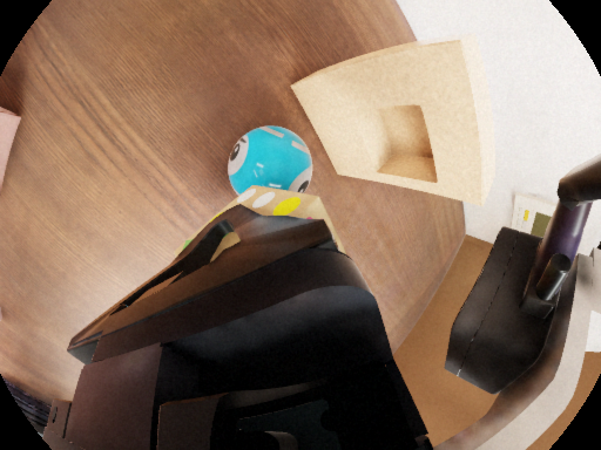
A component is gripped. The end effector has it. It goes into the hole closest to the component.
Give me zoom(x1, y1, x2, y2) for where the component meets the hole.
zoom(230, 0, 540, 310)
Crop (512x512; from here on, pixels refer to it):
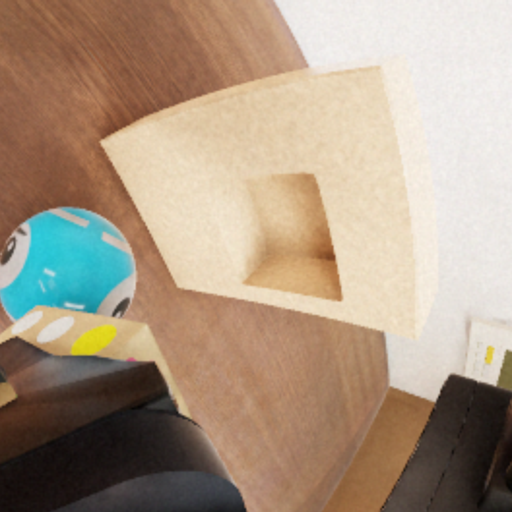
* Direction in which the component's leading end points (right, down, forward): [0.68, -0.64, 0.35]
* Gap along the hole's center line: 0.089 m
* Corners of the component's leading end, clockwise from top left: (38, 302), (150, 320), (219, 471), (111, 416)
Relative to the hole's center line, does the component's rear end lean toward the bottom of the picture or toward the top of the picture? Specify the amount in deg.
0°
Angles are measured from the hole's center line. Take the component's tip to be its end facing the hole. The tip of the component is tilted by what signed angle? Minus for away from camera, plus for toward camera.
-6°
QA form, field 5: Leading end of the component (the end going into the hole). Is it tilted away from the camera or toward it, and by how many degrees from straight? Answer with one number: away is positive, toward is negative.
6°
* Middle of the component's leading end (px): (124, 383)
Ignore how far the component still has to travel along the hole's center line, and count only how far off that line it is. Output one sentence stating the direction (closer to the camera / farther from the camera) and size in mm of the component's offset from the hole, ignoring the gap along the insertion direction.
The component is 5 mm closer to the camera.
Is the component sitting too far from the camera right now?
No
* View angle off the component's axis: 70°
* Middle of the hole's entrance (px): (272, 238)
